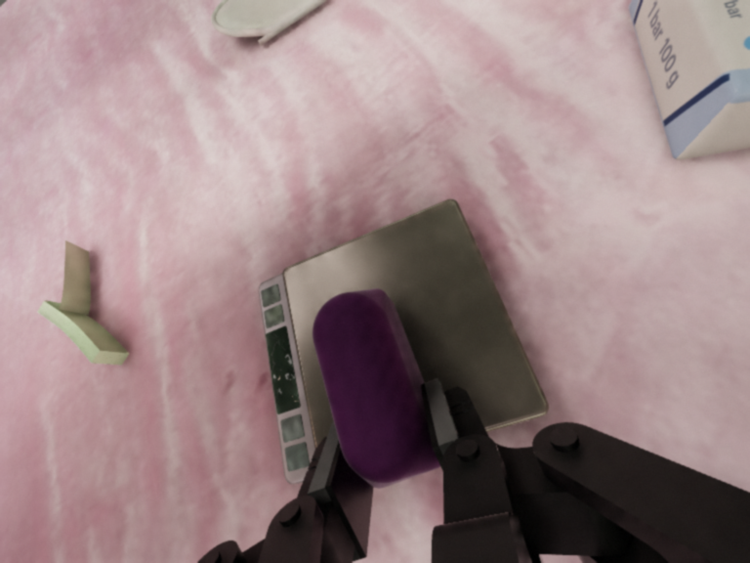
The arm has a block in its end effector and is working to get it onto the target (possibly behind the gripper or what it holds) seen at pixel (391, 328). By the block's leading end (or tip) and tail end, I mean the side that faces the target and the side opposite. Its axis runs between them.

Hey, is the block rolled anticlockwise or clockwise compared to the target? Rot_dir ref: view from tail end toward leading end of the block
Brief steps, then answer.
Across its leading end, its midline runs from [362, 308] to [416, 466]
Matched to the target, that would run from [366, 306] to [411, 468]
So it's rolled about 3° anticlockwise
=> anticlockwise
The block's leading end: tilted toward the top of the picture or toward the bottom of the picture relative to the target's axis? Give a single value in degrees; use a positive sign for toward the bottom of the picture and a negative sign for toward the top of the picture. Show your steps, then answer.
Leading end at [387, 380]
30 mm back along its center line: [367, 378]
If it were straight, that would be at [361, 379]
The difference has a component of 2.2 px toward the top of the picture
At about 3.29 px/mm, that's 2.2 / 3.29 = 0.7 mm
Its tail end leans asin(0.7 / 30) = 1° that way, so its leading end points toward the bottom of the picture
=> +1
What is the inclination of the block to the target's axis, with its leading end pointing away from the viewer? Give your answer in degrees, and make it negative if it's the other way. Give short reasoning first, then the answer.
Leading end at [387, 380]
30 mm back along its center line: [367, 378]
If it were straight, that would be at [361, 379]
The difference has a component of 4.9 px toward the viewer
At about 3.01 px/mm, that's 4.9 / 3.01 = 1.6 mm
Its tail end leans asin(1.6 / 30) = 3° that way, so its leading end points away from the viewer
=> +3
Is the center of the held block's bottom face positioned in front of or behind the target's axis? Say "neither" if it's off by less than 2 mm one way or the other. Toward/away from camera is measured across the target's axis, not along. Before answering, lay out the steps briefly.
Leading end at [387, 380], target at [391, 328]
Gap along the axis ≈ 6.0 mm
Pushed straight on, it lands at [391, 380]
Its miss has a component of 15.7 px toward the viewer
Scale that way ≈ 2.26 px/mm
Offset = 15.7 / 2.26 = 6.9 mm
=> in front
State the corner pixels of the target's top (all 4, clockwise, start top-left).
[279, 268], [455, 194], [556, 416], [317, 480]
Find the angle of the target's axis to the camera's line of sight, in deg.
17
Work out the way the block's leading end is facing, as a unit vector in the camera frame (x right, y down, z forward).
[0.25, 0.30, 0.92]
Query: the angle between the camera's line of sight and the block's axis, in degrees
12
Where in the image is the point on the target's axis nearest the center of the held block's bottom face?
[387, 325]
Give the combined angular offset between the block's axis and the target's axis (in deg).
3
